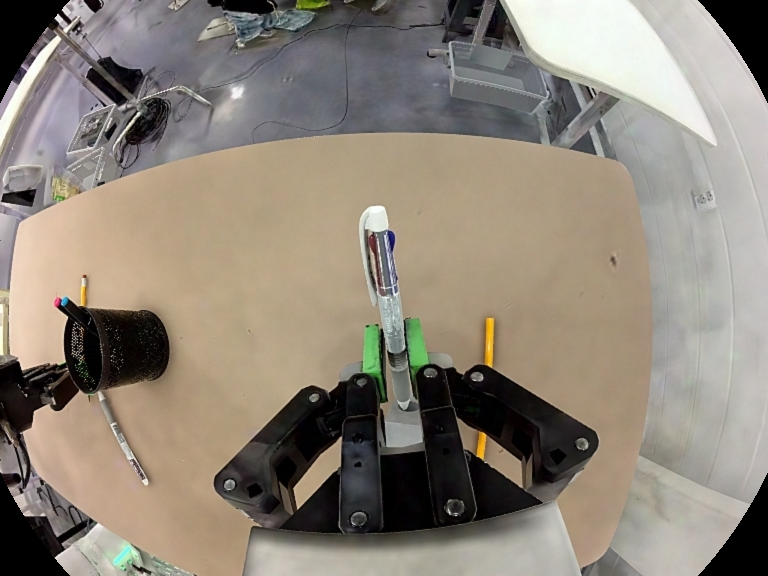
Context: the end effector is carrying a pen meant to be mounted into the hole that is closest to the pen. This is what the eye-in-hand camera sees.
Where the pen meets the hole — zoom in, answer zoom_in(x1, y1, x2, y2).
zoom_in(350, 350, 450, 450)
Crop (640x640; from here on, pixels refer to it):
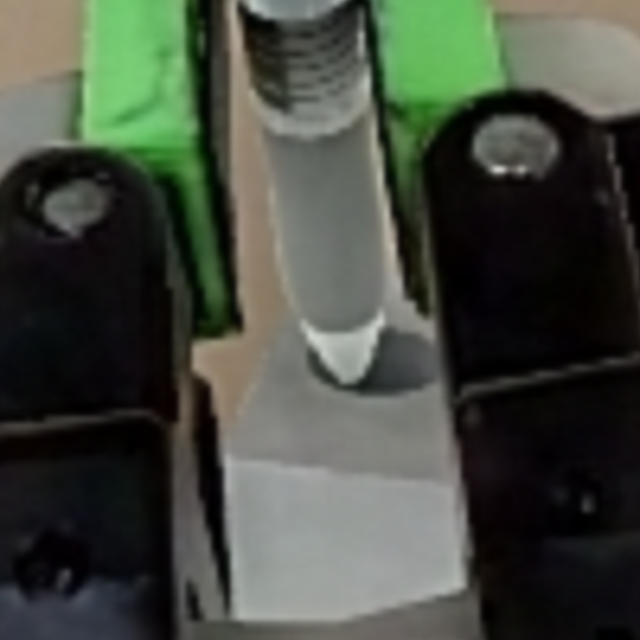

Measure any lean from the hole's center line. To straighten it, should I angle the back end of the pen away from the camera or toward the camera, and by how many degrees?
Away from the camera, 30 degrees

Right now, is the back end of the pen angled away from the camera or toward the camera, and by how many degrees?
Toward the camera, 30 degrees

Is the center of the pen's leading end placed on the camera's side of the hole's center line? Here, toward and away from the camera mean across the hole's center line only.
Yes

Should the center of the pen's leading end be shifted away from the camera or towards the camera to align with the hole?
Away

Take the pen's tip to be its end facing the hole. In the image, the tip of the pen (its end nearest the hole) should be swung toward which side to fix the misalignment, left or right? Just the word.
left

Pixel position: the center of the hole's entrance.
[376, 360]

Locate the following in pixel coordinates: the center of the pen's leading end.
[349, 370]

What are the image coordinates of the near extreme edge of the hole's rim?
[375, 395]

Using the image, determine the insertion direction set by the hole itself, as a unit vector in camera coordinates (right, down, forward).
[-0.01, 0.99, 0.12]

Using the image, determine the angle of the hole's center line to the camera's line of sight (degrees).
60°

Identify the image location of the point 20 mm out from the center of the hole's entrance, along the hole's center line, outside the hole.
[384, 204]

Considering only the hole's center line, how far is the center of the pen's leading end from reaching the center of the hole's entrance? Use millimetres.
2.4 mm

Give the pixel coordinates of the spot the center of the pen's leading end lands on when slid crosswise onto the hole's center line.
[377, 342]

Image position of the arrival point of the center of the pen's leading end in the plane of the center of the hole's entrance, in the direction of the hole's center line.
[349, 389]
